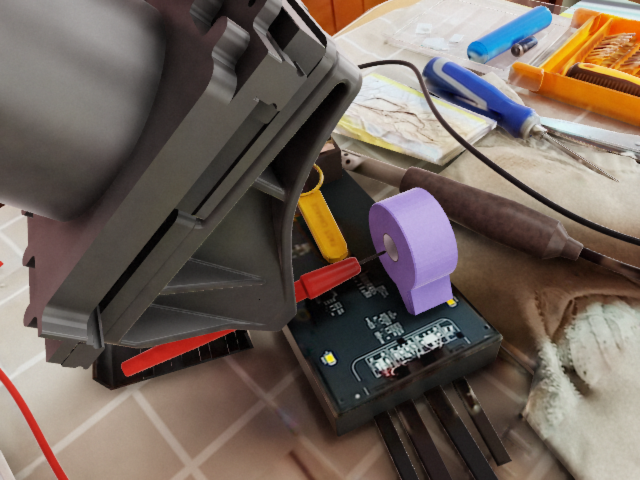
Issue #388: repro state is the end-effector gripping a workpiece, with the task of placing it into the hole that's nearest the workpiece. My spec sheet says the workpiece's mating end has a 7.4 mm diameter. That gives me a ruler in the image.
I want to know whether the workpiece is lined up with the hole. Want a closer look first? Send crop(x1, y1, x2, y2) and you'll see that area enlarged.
crop(310, 190, 410, 290)
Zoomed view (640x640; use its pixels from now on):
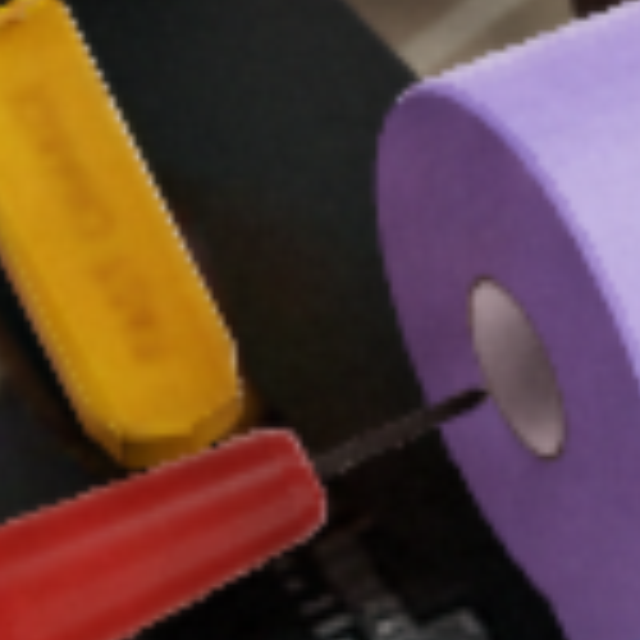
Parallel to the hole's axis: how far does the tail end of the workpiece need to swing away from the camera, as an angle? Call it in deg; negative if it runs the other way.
-9
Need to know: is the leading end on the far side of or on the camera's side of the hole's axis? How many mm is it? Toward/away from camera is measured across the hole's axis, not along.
1.8 mm to the far side
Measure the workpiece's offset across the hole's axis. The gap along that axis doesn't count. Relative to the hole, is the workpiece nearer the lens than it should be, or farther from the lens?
Farther
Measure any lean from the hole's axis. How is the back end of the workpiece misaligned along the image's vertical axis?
Tilted down
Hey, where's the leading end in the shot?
[496, 387]
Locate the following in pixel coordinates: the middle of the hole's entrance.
[515, 369]
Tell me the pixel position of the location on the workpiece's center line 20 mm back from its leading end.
[206, 518]
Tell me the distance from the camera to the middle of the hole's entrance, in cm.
21.7 cm
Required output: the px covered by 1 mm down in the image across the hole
16.1
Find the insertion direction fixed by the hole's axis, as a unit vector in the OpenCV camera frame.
[0.91, -0.36, 0.23]
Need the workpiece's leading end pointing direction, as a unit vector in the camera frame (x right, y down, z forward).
[0.91, -0.41, 0.08]
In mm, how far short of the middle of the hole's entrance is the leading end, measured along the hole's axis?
1.0 mm
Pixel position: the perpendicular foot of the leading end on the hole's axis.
[501, 374]
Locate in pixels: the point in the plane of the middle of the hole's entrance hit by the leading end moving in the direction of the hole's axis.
[510, 381]
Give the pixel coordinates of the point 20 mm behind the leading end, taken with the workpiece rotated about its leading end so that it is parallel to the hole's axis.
[210, 504]
